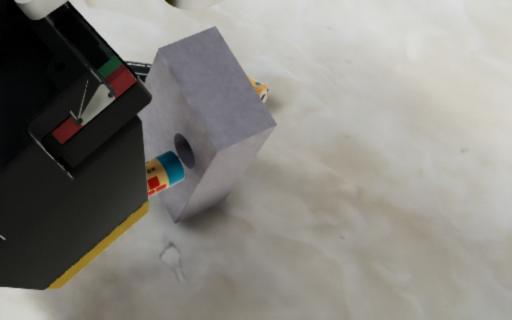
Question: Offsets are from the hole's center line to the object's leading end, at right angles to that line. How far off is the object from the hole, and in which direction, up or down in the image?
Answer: 3 mm down
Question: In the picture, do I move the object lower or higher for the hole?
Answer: Move it higher in the picture.
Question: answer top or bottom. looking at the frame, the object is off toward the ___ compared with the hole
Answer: bottom
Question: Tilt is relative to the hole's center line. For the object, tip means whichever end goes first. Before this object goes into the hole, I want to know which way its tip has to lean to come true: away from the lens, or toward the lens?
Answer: Away from the lens
